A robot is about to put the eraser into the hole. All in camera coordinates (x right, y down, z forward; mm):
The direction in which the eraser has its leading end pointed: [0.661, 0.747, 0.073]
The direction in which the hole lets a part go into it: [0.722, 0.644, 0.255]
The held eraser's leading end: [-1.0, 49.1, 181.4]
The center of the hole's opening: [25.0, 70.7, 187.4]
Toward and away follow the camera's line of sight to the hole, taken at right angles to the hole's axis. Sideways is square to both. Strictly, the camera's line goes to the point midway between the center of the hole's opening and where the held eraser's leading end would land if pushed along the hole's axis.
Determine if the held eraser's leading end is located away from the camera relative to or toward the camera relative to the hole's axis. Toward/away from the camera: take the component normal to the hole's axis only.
away
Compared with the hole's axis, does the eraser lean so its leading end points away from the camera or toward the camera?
toward
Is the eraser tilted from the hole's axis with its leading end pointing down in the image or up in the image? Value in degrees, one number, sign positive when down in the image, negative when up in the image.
9
